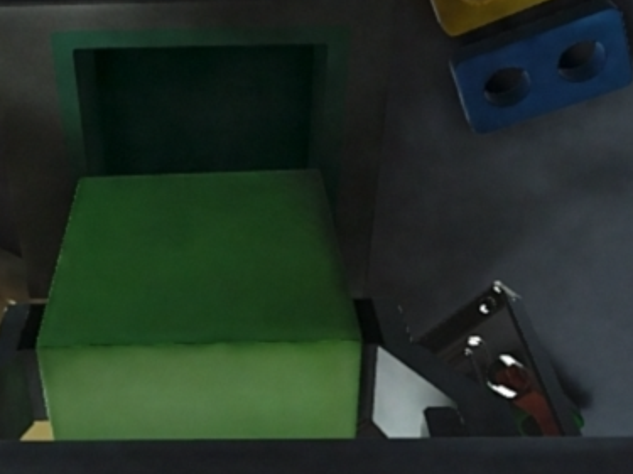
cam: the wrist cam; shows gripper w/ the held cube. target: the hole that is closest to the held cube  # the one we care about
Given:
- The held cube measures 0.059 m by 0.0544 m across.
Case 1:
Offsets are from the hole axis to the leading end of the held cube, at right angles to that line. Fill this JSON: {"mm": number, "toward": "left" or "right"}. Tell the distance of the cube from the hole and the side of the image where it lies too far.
{"mm": 1, "toward": "right"}
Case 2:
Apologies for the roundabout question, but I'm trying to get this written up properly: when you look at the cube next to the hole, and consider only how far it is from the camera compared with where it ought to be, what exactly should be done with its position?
Move it closer to the camera
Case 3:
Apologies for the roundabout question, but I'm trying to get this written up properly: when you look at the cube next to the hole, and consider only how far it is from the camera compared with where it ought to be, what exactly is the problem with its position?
It's too far from the camera
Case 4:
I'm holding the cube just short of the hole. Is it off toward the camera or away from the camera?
It's off away from the camera.
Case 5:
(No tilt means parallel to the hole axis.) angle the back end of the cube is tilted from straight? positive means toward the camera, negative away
+4.1°
